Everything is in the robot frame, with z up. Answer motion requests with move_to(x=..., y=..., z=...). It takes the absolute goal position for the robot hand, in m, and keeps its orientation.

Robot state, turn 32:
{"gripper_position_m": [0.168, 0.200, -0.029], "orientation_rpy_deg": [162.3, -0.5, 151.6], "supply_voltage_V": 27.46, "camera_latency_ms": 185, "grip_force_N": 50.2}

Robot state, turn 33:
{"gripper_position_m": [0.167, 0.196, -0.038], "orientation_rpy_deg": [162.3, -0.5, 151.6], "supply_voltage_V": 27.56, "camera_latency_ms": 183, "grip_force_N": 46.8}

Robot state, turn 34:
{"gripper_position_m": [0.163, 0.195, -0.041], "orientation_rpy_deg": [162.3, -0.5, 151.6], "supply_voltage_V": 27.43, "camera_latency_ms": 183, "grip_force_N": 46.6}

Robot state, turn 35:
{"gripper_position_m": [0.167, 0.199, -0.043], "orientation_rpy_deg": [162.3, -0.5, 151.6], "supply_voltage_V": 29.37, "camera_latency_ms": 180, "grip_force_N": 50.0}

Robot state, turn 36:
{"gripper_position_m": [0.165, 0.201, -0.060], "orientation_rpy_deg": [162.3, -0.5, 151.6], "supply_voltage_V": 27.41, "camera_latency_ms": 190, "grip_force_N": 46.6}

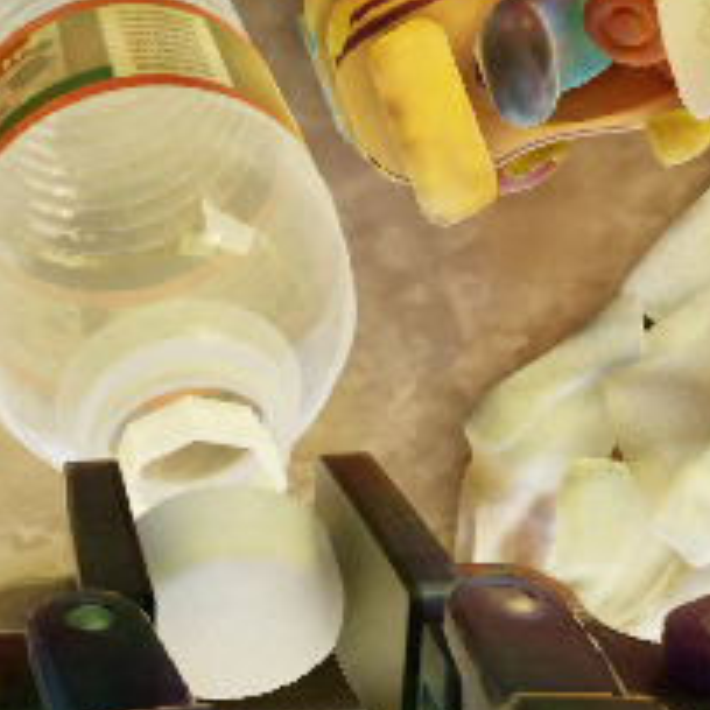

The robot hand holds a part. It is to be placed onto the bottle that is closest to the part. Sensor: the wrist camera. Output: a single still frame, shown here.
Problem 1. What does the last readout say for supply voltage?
27.41 V
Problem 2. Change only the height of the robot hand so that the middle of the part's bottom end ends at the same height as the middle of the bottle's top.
move_to(x=0.165, y=0.201, z=-0.073)
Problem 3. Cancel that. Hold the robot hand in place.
move_to(x=0.165, y=0.201, z=-0.060)
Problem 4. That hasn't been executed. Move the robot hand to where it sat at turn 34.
move_to(x=0.163, y=0.195, z=-0.041)
